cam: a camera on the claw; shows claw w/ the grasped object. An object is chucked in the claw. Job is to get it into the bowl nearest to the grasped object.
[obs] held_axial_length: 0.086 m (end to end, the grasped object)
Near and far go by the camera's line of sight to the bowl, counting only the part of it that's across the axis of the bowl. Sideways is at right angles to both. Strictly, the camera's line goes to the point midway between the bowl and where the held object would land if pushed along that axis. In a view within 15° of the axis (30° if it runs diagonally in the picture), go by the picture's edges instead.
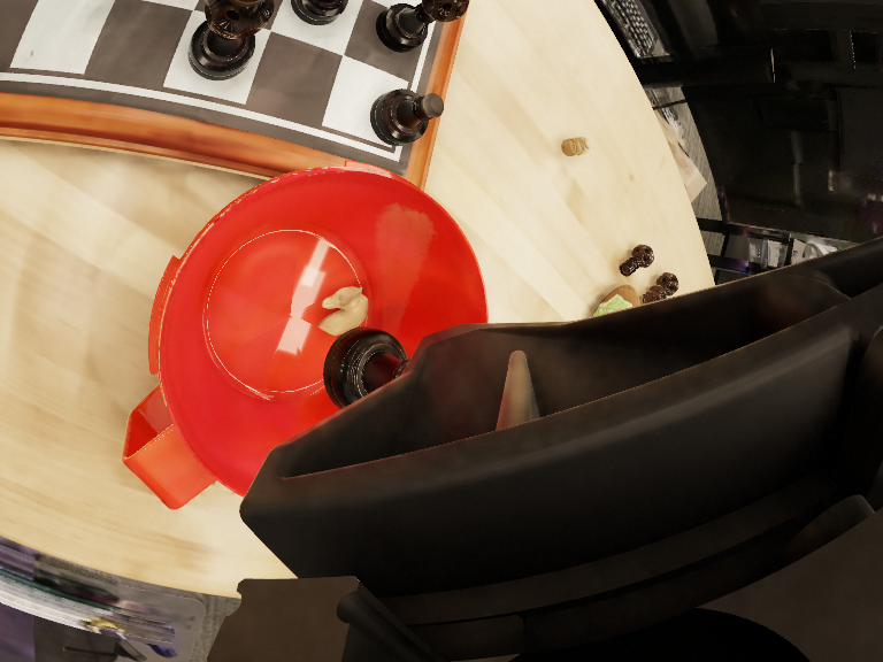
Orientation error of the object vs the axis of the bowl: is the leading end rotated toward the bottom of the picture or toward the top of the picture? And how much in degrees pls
Down, 13°
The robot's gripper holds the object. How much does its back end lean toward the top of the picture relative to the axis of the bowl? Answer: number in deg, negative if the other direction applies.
13
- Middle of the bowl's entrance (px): (351, 358)
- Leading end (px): (362, 370)
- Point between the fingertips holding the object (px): (461, 370)
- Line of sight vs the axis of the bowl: 31°
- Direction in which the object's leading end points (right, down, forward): [-0.69, -0.04, 0.72]
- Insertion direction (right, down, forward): [-0.60, -0.24, 0.76]
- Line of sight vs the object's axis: 33°
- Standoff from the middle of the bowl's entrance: 10.8 mm
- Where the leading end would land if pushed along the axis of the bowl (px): (349, 361)
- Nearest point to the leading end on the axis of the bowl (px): (364, 367)
